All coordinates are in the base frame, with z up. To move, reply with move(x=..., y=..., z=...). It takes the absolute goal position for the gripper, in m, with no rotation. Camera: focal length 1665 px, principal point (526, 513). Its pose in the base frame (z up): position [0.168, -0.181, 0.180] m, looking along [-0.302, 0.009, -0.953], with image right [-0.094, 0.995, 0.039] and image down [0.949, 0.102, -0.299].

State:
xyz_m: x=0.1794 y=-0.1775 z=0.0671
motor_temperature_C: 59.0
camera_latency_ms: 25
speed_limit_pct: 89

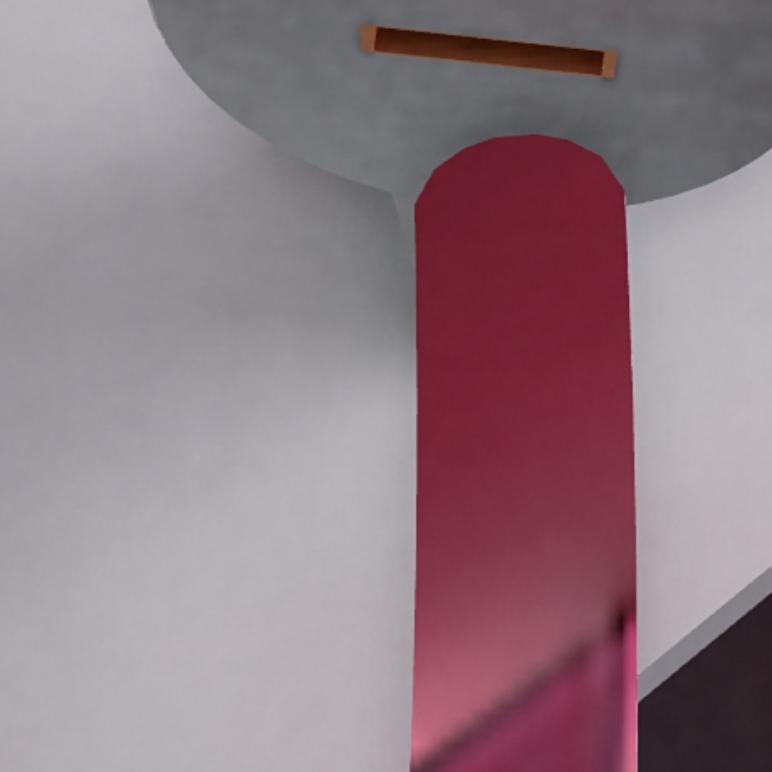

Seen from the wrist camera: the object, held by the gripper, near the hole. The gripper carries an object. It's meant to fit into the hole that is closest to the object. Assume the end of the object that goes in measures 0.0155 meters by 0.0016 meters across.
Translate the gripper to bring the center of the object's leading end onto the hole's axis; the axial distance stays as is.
move(x=0.1794, y=-0.1810, z=0.0669)
